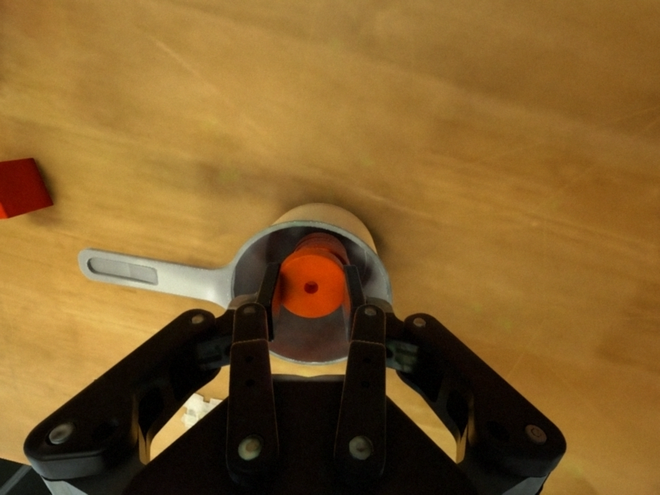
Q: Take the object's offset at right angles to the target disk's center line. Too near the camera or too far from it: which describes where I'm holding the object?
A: Too near the camera.
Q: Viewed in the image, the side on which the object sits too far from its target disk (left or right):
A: Left
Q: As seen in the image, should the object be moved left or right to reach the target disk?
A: Right
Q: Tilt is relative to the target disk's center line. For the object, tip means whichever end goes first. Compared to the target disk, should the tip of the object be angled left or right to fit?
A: Right.
